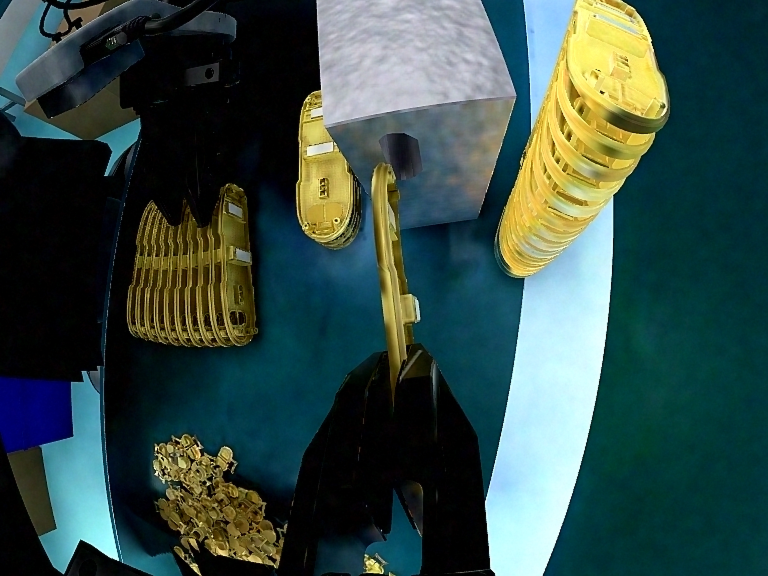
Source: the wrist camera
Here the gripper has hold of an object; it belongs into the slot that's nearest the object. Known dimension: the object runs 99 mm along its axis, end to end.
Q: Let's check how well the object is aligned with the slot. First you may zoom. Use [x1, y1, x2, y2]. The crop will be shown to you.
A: [190, 70, 550, 430]
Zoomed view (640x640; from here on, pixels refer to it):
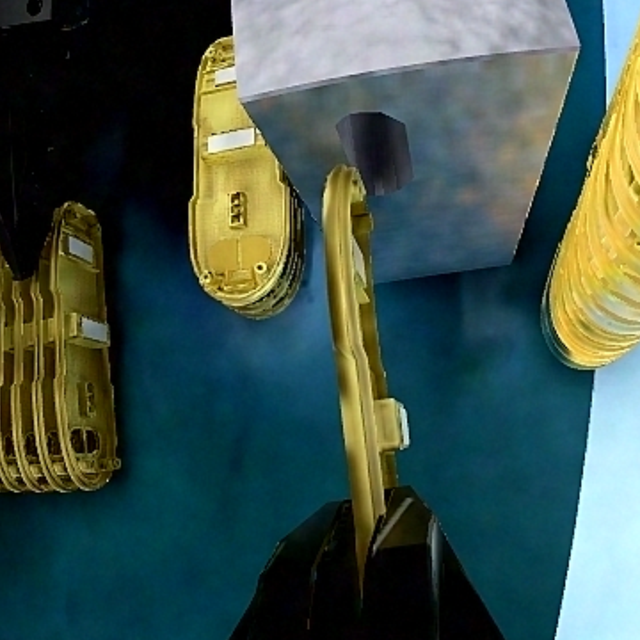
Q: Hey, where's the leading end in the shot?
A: (345, 175)
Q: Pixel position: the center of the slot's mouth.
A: (379, 158)
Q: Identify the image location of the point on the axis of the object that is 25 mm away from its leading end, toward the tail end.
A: (362, 306)
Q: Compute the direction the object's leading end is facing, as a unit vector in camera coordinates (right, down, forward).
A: [-0.11, -0.99, 0.09]
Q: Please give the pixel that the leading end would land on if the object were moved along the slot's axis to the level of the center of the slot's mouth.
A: (344, 166)
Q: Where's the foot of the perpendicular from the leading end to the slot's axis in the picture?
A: (381, 167)
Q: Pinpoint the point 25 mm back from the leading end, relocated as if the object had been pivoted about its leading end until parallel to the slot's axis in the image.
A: (363, 305)
